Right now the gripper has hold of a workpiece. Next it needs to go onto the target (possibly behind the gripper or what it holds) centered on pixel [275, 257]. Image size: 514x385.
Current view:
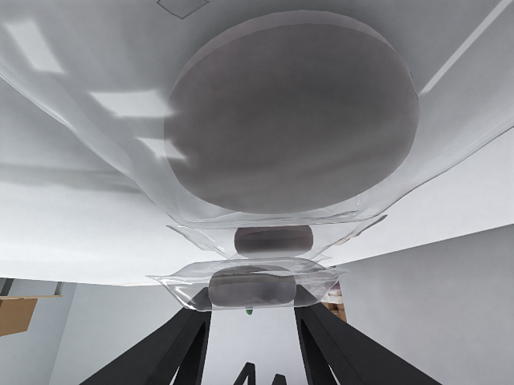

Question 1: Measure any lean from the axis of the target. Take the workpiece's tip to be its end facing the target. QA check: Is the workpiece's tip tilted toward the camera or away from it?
The tip is tilted 4° away from the camera.

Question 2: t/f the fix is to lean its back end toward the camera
false

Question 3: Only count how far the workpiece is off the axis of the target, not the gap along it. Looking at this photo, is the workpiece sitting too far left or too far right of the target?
It's sitting too far left.

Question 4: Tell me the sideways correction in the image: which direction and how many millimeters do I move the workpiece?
Right, 12 mm

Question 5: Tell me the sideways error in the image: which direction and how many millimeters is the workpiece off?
Left, 12 mm
